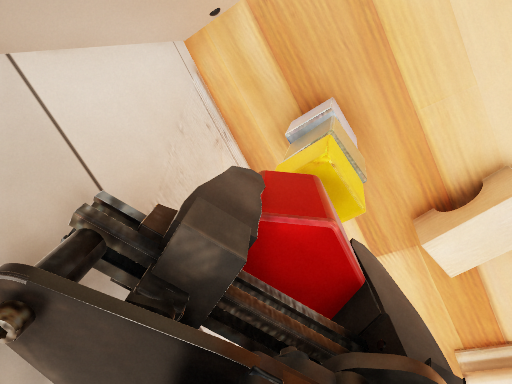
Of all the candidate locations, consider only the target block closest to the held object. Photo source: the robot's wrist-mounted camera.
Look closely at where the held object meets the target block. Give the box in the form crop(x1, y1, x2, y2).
crop(190, 120, 410, 340)
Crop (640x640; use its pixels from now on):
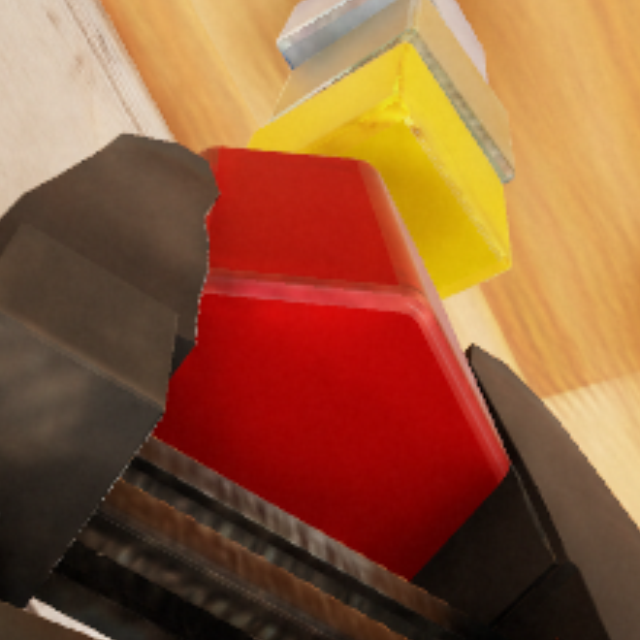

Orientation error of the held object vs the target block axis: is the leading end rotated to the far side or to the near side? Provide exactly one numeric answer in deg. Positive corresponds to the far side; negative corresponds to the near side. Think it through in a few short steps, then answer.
If it were straight, the held object would be seen about 32° from end-on
It's seen about 24° from end-on
Its back end leans 32 - 24 = 8° to the near side, so its leading end points to the far side
So: 8

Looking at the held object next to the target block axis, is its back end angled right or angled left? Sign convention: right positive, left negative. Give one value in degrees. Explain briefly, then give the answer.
Leading end at (273, 286)
30 mm back along its center line: (278, 406)
If it were straight, that would be at (227, 428)
The difference has a component of 44.4 px right
At about 9.62 px/mm, that's 44.4 / 9.62 = 4.6 mm
Its back end leans asin(4.6 / 30) = 9° that way, so its leading end points left
So: 9

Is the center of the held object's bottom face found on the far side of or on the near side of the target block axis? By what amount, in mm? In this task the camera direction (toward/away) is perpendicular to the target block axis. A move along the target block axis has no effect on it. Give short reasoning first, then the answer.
Leading end at (273, 286), target block at (361, 238)
Gap along the axis ≈ 8.5 mm
Pushed straight on, it lands at (283, 255)
Its miss has a component of 36.1 px to the far side
Scale that way ≈ 6.31 px/mm
Offset = 36.1 / 6.31 = 5.7 mm
So: Far side, 5.7 mm
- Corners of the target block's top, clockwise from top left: (215, 206), (401, 99), (515, 271), (327, 358)
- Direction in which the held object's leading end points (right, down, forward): [0.06, -0.34, 0.94]
